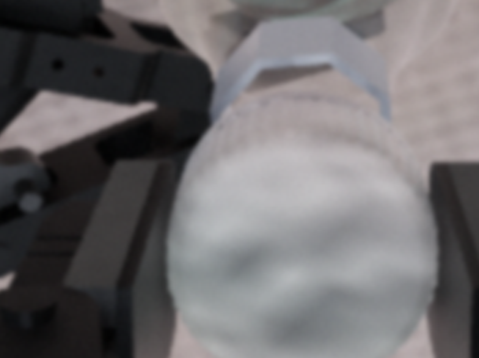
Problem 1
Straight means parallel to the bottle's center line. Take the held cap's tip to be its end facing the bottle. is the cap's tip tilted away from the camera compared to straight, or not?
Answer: yes
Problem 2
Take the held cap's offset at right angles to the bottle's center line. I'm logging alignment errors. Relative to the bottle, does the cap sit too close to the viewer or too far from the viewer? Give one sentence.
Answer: It sits too far from the viewer.
